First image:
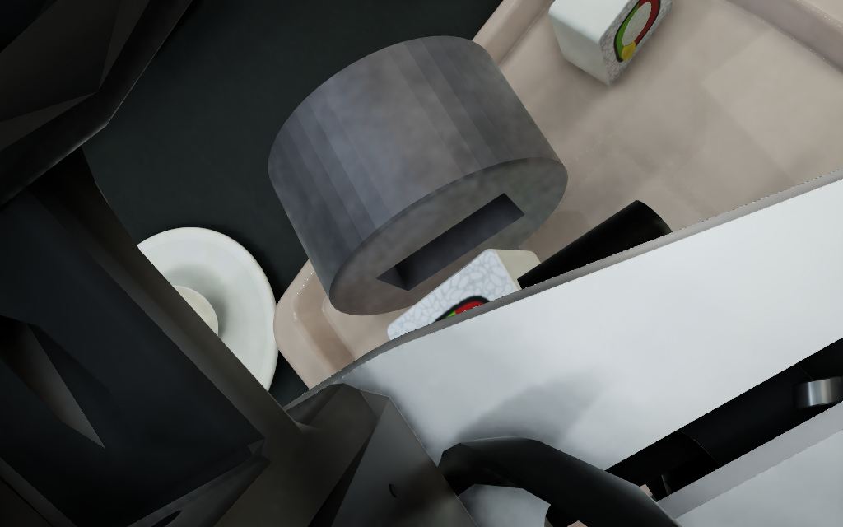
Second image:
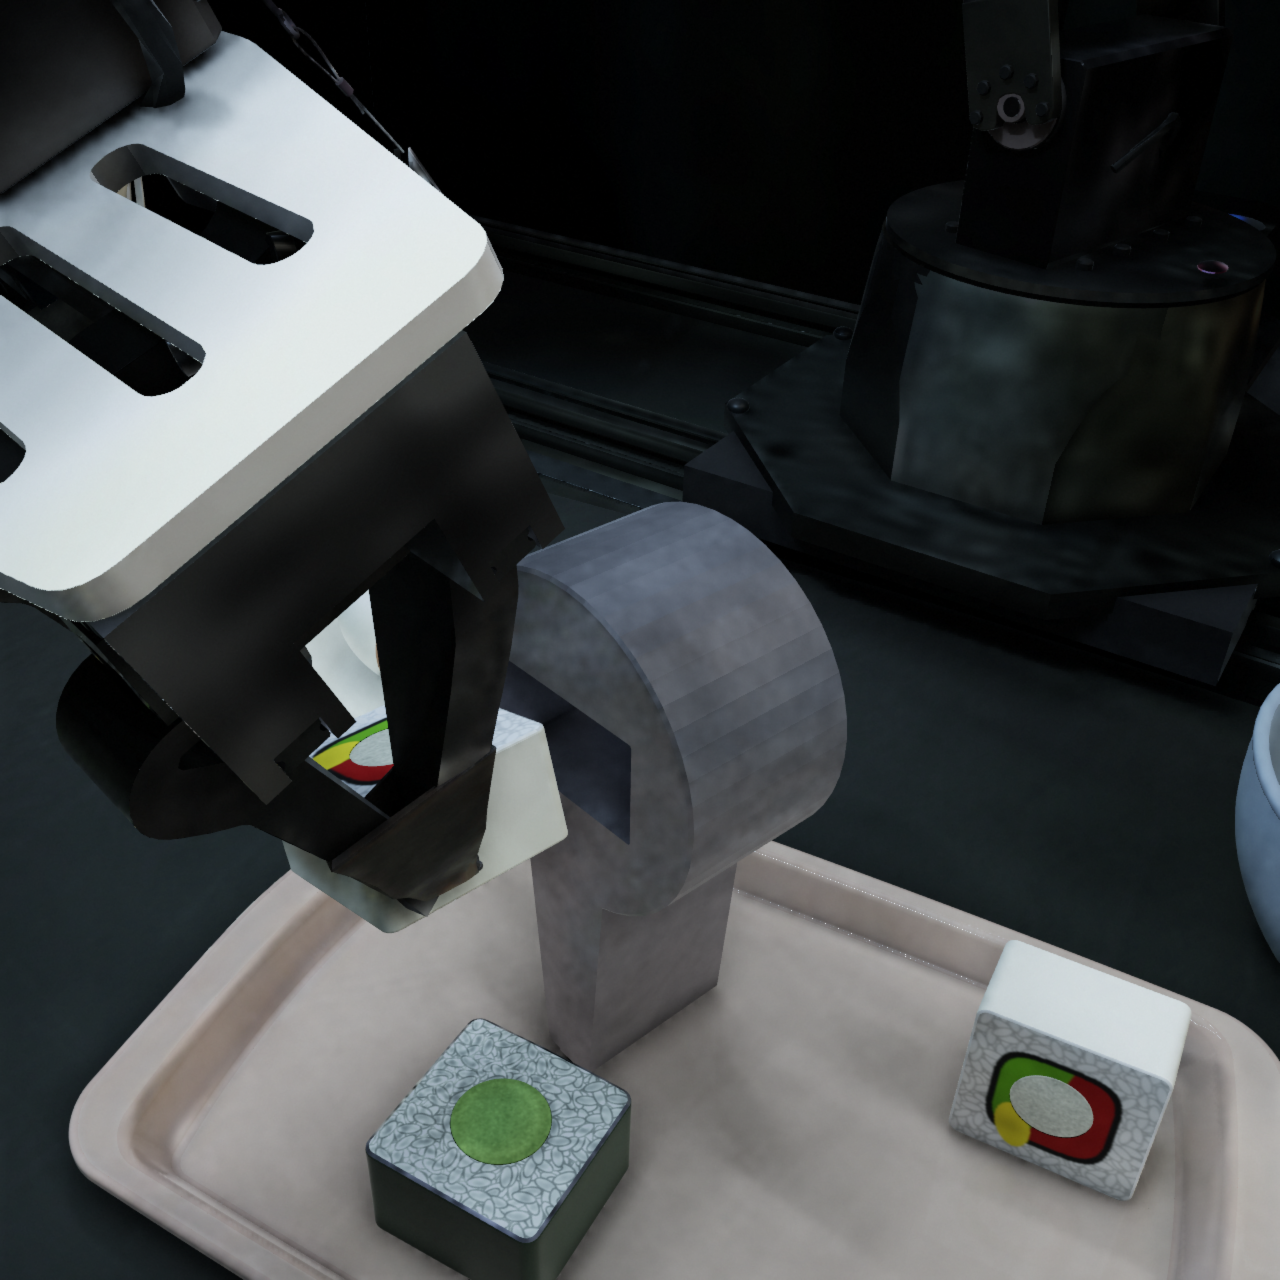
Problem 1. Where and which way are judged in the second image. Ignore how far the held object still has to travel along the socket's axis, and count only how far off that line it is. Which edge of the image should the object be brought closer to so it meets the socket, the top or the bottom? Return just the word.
bottom
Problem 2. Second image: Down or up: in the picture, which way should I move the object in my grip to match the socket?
down
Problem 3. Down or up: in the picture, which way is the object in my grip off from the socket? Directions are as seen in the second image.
up
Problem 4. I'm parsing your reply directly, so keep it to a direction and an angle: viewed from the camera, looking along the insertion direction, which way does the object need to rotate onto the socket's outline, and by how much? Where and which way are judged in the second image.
clockwise 16°
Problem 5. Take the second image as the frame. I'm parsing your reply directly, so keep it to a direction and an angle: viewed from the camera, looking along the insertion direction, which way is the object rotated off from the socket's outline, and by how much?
counterclockwise 16°
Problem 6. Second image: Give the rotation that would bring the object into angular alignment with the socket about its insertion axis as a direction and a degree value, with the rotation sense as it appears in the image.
clockwise 16 deg
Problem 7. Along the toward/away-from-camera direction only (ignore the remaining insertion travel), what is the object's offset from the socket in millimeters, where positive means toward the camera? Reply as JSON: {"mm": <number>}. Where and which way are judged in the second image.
{"mm": -3}
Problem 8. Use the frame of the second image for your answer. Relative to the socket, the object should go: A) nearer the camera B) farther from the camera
A
